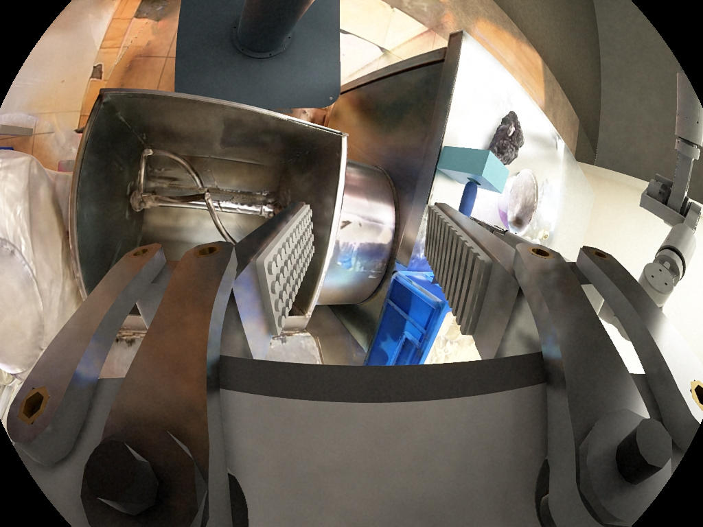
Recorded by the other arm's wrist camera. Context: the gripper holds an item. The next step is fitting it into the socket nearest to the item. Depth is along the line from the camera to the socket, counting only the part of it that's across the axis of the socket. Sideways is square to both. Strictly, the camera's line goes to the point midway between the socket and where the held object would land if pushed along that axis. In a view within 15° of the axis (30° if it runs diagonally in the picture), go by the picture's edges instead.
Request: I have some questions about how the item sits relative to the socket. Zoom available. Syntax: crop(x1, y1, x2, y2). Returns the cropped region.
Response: crop(430, 140, 530, 240)
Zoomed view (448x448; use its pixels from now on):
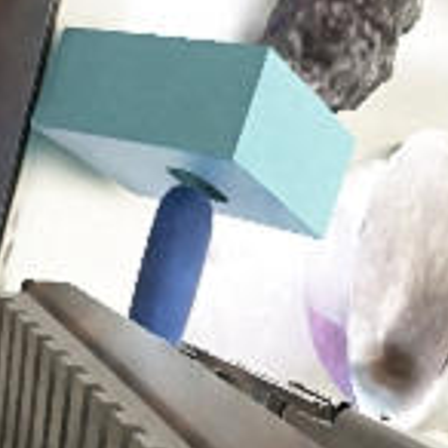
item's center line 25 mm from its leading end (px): (178, 246)
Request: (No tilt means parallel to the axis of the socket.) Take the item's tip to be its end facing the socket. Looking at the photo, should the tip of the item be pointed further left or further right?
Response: It should be pointed further right.
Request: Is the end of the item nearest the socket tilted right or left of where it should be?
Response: left
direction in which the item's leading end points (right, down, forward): [0.23, -0.93, -0.29]
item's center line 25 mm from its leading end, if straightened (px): (173, 243)
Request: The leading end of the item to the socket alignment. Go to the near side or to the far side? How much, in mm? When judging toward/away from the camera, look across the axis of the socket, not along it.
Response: Unclear from this view: probably between 12 mm to the near side and 11 mm to the far side. I'd look again from closer, or from another side.
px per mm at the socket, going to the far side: 0.5
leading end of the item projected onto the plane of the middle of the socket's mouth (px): (194, 184)
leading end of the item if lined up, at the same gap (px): (196, 188)
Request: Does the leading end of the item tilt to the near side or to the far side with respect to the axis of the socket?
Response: near side
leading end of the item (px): (193, 188)
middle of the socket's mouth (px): (198, 185)
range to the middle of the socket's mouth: 50.2 cm
